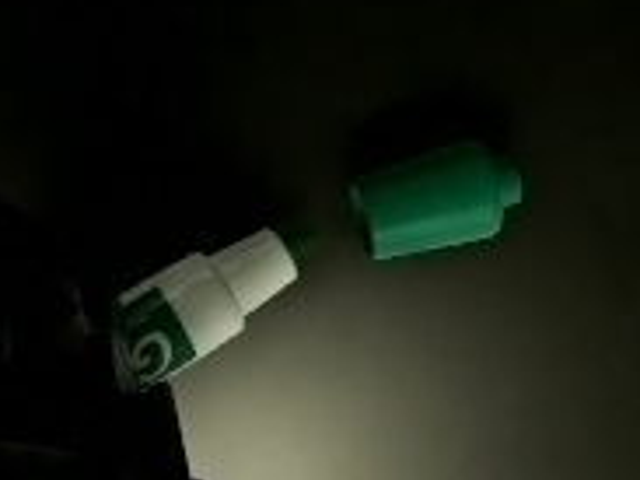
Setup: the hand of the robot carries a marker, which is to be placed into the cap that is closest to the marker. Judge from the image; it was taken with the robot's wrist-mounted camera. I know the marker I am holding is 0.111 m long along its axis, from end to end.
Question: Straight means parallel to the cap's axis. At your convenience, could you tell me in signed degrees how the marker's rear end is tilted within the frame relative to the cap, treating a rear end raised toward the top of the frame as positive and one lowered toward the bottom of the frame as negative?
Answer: -16°

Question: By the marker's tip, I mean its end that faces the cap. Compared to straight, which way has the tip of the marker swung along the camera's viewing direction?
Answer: Away from the camera
